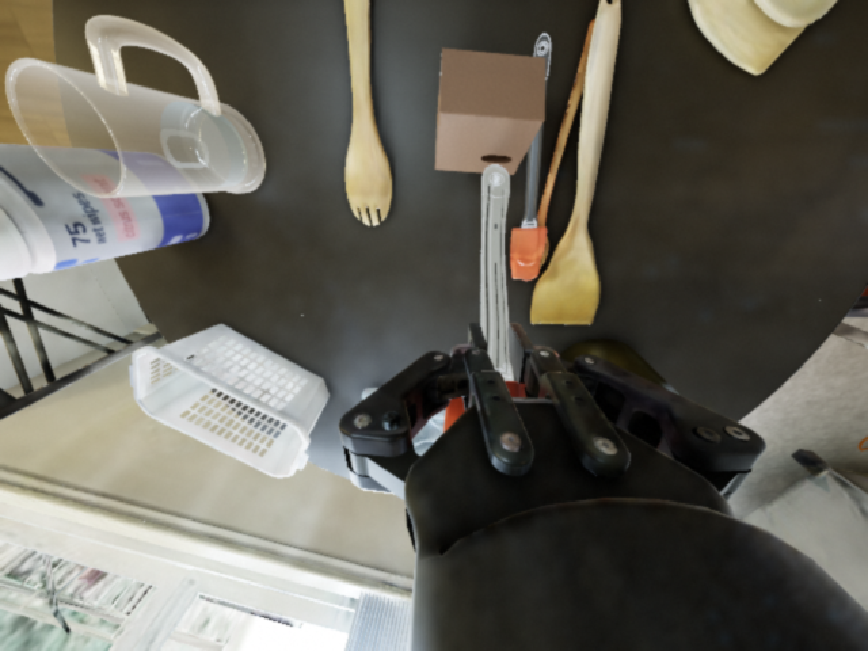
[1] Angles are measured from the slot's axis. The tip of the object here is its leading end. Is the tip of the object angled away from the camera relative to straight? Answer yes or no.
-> yes
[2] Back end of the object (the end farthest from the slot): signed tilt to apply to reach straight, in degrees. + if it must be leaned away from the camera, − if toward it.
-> 14°
